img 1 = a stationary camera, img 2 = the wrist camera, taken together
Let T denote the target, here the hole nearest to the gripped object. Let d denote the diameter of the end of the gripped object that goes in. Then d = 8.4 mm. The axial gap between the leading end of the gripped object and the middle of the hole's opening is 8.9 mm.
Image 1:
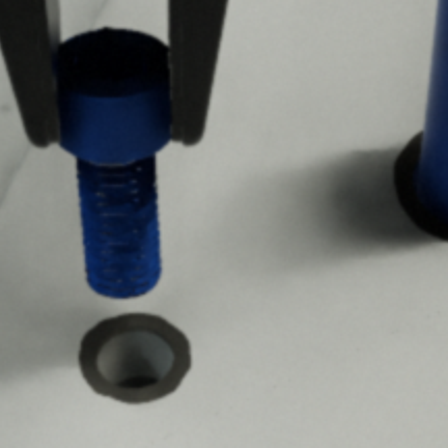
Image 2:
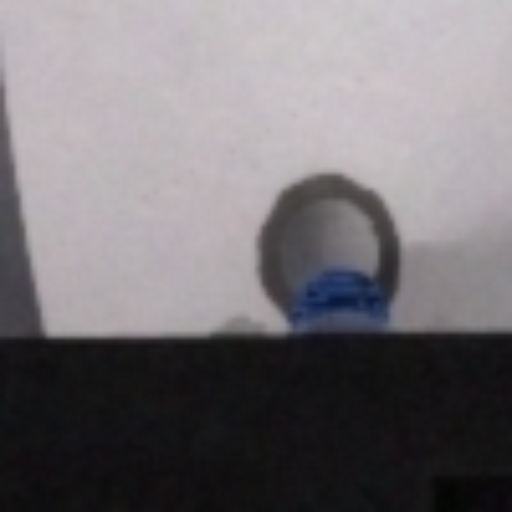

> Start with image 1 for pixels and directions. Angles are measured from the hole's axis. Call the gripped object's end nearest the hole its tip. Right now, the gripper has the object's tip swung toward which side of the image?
Left
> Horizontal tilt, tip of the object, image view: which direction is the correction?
Right
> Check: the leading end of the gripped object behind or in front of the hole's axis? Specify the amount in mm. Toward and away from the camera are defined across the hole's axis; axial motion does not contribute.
4.4 mm behind
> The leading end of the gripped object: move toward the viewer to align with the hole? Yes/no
Yes
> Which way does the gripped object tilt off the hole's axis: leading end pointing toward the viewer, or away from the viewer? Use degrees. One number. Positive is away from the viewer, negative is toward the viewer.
-11
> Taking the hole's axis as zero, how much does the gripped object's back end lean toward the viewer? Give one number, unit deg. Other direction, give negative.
-11
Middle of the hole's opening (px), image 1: (134, 356)
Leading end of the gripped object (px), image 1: (124, 277)
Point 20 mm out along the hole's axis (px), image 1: (123, 242)
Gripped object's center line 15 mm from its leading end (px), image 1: (118, 168)
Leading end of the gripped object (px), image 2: (339, 321)
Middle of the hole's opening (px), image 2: (329, 254)
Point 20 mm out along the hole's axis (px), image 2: (336, 272)
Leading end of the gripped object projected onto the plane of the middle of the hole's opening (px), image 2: (336, 310)
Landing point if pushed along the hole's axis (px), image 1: (129, 326)
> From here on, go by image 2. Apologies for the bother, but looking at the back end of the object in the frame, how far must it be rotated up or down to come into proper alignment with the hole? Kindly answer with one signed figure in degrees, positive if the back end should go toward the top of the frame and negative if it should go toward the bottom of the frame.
+11°
